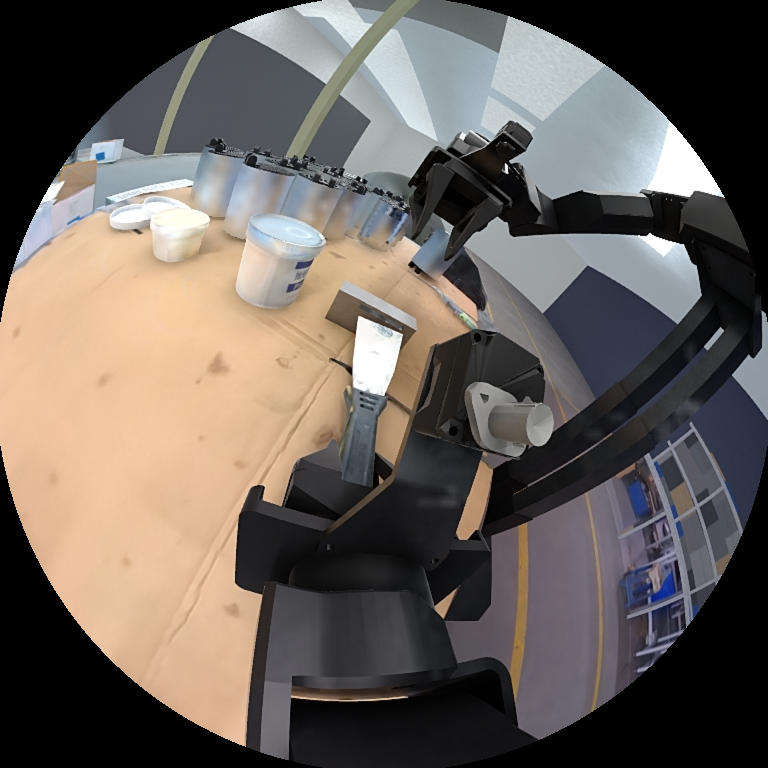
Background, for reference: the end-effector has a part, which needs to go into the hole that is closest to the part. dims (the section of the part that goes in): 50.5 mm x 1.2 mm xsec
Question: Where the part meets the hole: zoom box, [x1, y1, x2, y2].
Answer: [280, 250, 540, 510]
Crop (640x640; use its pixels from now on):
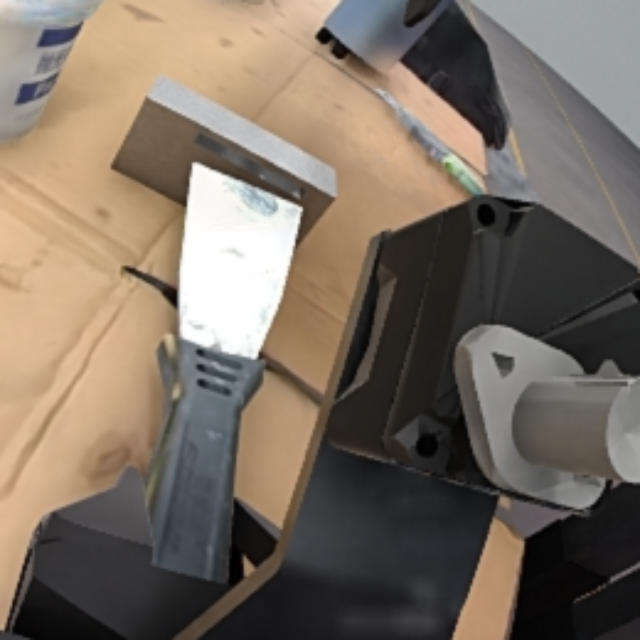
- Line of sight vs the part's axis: 36.0 deg
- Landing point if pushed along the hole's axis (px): (251, 165)

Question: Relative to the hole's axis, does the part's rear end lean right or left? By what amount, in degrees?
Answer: 0.8 deg left
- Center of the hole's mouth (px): (250, 166)

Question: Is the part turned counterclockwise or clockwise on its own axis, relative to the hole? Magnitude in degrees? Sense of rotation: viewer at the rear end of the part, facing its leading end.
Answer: 5.9 deg counterclockwise
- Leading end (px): (248, 185)

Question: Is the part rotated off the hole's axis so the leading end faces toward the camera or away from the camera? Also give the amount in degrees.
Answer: 5.2 deg toward

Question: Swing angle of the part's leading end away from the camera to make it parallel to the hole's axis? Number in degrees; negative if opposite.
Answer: +5.2
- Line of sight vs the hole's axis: 29.1 deg
